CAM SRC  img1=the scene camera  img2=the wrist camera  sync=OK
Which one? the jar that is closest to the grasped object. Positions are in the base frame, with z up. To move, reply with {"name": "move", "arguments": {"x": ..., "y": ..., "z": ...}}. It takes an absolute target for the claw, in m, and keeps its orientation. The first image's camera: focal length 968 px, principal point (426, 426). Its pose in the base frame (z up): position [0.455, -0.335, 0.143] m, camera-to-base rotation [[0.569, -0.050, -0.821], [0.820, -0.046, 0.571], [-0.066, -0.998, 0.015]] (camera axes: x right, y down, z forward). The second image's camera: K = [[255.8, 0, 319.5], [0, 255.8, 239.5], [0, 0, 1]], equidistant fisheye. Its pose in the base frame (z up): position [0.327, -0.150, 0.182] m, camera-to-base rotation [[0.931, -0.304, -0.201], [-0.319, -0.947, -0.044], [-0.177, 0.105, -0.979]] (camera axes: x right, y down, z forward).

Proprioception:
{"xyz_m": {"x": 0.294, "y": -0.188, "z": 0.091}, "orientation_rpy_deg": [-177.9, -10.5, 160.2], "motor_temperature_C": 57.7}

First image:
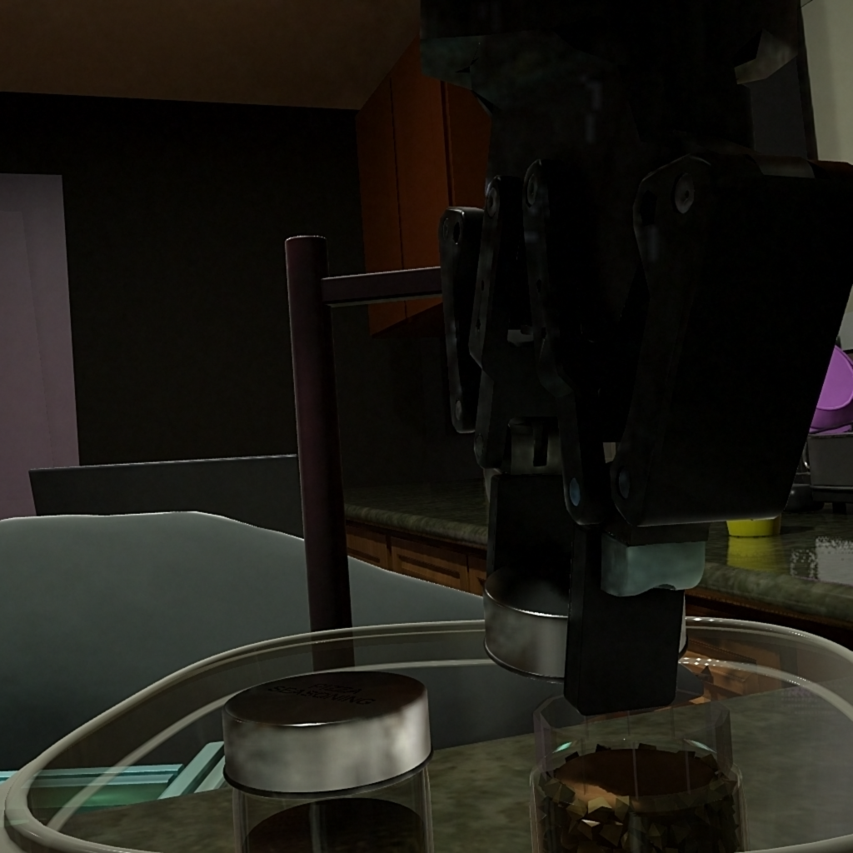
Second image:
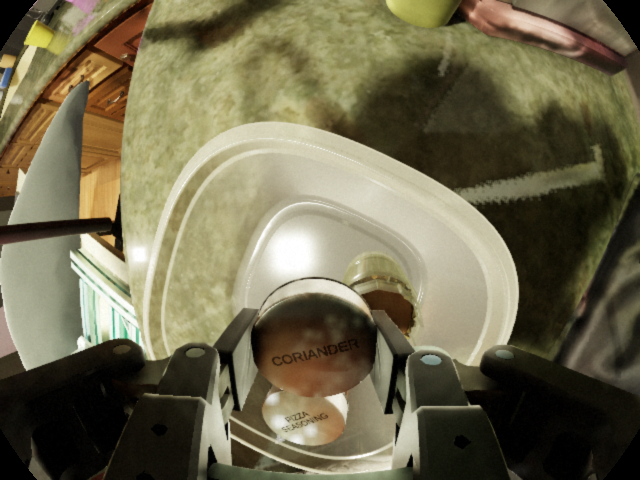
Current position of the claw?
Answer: {"x": 0.294, "y": -0.188, "z": 0.091}
